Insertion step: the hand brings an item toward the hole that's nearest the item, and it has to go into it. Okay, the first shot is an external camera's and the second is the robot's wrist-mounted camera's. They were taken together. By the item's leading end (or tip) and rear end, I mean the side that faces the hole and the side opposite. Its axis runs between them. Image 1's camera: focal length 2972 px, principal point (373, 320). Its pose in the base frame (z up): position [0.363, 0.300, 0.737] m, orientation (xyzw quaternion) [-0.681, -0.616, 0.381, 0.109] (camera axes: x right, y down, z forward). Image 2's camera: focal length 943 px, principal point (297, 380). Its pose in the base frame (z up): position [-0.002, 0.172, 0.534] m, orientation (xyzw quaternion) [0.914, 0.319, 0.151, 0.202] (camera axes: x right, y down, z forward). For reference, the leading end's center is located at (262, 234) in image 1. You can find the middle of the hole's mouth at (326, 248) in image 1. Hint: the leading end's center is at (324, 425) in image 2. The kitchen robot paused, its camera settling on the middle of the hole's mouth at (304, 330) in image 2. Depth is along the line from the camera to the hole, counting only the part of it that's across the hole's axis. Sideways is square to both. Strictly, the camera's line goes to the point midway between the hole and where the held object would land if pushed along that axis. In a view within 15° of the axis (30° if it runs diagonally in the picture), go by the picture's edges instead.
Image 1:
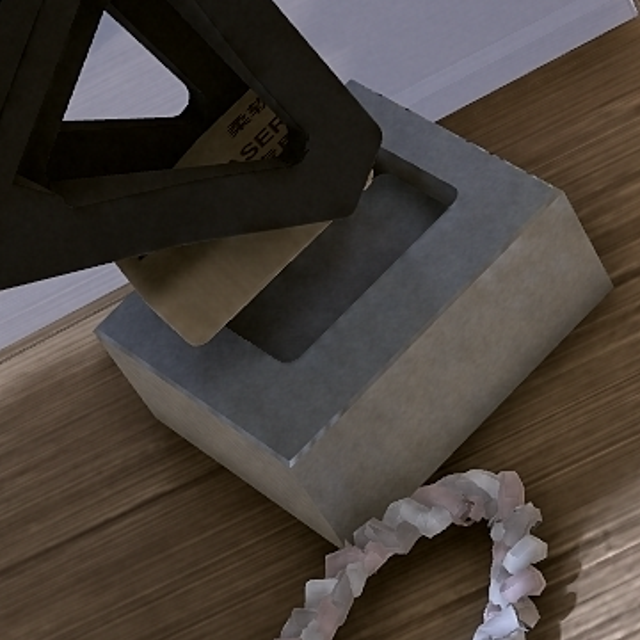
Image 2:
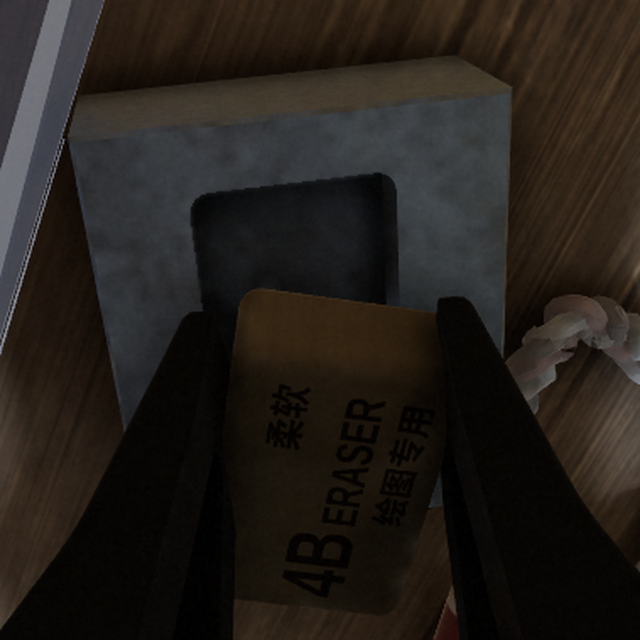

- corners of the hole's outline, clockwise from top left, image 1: (191, 304), (362, 136), (464, 192), (288, 367)
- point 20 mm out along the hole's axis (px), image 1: (275, 166)
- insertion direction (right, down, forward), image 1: [0.38, 0.62, 0.69]
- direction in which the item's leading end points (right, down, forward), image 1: [0.58, 0.58, 0.58]
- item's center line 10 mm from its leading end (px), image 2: (323, 479)
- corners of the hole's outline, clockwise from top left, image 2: (187, 195), (396, 170), (403, 443), (224, 469)
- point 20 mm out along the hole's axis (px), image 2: (331, 403)
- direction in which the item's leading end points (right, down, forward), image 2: [0.02, -0.59, 0.80]
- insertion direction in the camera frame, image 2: [-0.15, -0.47, 0.87]
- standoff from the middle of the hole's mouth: 12 mm
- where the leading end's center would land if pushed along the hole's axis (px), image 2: (308, 381)
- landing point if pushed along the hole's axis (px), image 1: (293, 282)

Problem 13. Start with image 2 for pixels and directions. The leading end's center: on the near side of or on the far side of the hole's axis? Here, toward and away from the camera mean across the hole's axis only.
far side

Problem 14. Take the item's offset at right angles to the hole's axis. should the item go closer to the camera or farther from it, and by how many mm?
closer to the camera, 8 mm

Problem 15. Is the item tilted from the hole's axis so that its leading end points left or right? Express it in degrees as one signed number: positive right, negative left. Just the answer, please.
11.9

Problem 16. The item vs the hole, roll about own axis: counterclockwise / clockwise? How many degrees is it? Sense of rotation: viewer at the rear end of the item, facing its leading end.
12.1° clockwise

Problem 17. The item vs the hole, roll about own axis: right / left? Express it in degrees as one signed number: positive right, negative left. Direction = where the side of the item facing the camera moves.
12.1

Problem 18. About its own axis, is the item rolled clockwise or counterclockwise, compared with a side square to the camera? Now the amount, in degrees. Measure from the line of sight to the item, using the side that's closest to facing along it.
9.0° clockwise

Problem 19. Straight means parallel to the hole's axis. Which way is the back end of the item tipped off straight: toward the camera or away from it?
The back end is tipped away from the camera.

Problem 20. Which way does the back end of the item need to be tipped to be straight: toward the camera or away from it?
The back end needs to be tipped toward the camera.

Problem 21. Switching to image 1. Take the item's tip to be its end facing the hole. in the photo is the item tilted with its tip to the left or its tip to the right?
right
